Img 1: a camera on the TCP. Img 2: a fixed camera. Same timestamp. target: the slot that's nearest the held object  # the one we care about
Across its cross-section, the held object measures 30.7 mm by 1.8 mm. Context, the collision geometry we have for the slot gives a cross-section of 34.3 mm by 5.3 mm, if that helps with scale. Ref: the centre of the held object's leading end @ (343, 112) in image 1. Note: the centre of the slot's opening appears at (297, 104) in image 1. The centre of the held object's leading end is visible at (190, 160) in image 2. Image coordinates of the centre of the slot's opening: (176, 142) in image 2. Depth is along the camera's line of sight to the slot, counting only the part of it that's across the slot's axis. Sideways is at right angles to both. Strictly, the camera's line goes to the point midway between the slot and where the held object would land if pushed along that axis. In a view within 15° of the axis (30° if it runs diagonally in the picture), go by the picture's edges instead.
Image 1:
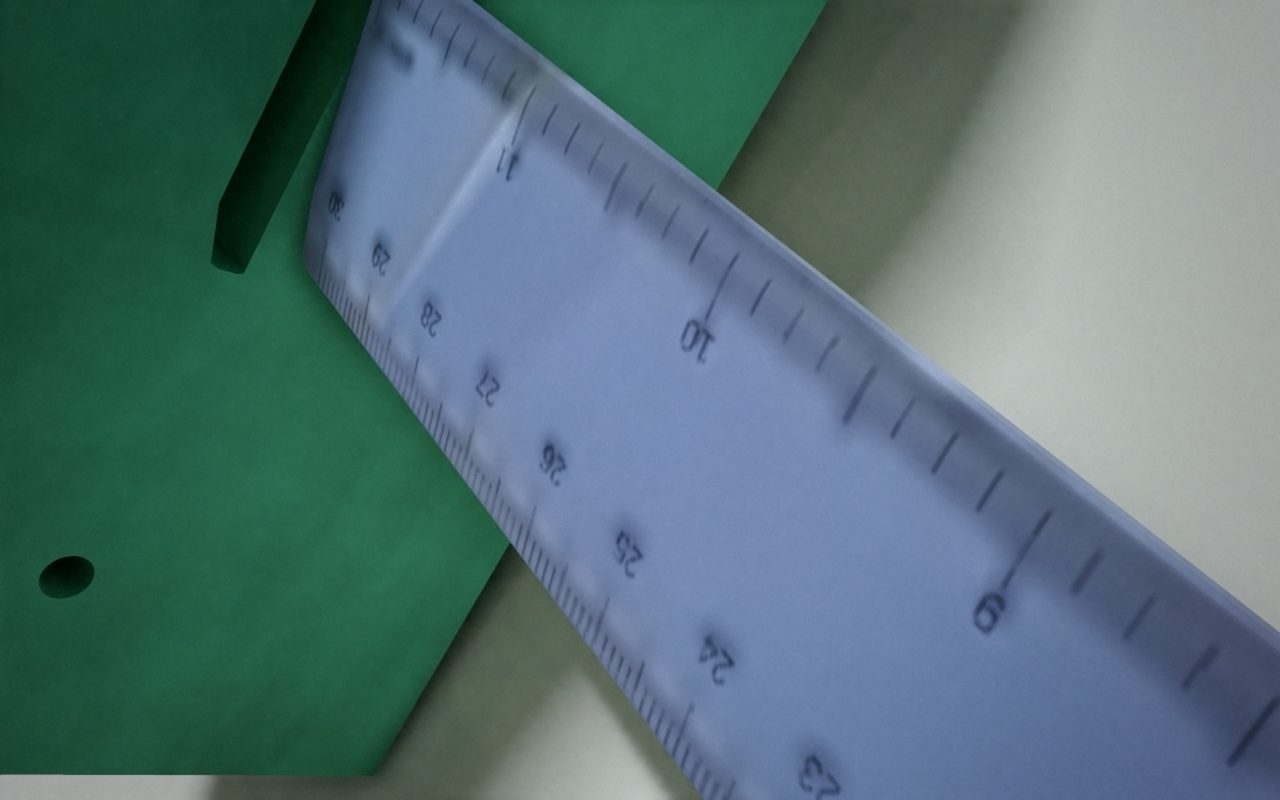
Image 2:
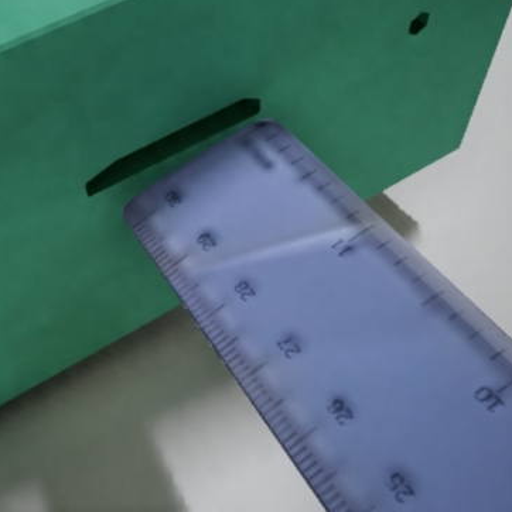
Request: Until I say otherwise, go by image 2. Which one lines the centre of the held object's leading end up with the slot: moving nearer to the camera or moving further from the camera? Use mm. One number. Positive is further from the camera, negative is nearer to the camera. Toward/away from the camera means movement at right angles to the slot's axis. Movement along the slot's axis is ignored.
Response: -3.5
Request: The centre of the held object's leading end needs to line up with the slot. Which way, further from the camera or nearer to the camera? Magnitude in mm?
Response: Nearer, 3.5 mm
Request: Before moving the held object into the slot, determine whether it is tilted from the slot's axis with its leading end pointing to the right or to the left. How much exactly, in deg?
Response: 0°
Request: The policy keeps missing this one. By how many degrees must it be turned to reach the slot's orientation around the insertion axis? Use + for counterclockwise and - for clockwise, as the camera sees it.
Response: -11°
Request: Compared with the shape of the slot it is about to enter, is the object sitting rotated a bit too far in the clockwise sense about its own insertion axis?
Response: No
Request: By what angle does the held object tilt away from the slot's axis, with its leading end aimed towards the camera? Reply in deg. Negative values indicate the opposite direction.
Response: -1
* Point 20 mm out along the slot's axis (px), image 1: (388, 200)
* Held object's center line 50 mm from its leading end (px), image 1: (625, 412)
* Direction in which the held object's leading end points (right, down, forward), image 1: [-0.51, -0.53, 0.67]
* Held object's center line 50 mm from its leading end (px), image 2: (406, 408)
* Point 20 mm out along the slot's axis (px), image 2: (246, 222)
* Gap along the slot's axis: 2.2 mm
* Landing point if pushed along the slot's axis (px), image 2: (184, 152)
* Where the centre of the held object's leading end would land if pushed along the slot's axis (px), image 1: (334, 103)
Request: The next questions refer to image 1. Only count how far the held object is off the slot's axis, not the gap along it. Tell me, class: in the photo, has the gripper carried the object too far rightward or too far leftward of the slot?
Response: It has carried it too far rightward.
